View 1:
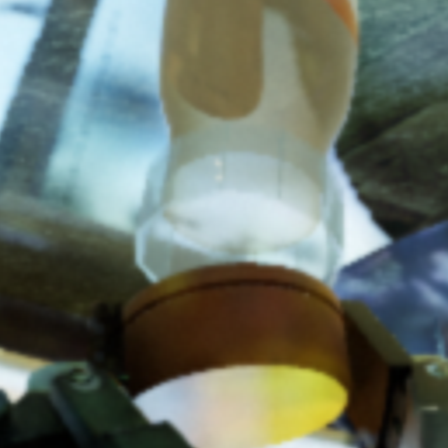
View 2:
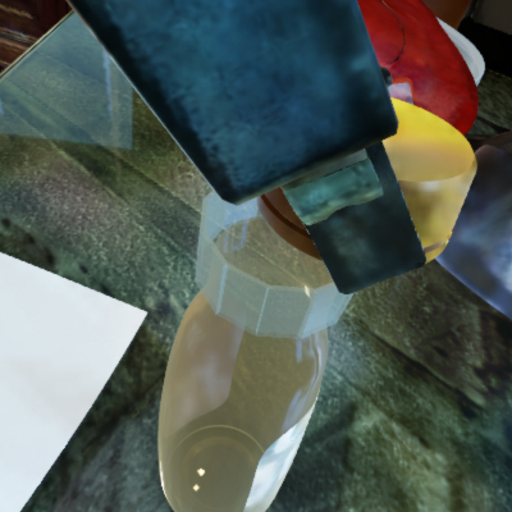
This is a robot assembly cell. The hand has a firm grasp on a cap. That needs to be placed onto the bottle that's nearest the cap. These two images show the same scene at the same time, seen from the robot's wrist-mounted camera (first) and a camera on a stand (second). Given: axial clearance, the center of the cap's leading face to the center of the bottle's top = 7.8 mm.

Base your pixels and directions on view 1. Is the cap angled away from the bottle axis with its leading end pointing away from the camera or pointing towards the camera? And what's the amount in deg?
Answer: 1° away

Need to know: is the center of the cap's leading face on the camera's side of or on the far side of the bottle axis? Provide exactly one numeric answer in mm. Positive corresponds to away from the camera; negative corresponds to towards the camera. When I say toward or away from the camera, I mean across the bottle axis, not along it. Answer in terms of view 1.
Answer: 16

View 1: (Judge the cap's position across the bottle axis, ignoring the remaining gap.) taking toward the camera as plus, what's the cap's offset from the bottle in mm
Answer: -16 mm

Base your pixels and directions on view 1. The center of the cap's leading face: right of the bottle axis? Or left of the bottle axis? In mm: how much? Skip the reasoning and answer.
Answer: 1 mm left
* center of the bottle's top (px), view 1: (238, 260)
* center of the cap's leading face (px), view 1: (228, 324)
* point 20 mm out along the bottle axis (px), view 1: (231, 336)
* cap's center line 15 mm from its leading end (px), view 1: (234, 380)
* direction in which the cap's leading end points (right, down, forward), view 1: [0.00, -0.83, 0.56]
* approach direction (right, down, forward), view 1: [0.17, -0.83, 0.53]
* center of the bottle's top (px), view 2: (288, 224)
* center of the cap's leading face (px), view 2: (351, 209)
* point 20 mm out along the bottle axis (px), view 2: (303, 166)
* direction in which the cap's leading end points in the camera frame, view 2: [-0.17, 0.77, 0.62]
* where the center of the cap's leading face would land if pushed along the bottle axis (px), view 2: (344, 230)
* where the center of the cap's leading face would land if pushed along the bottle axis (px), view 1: (231, 297)

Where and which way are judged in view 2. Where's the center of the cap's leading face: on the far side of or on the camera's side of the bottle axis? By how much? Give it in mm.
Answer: 5 mm to the far side
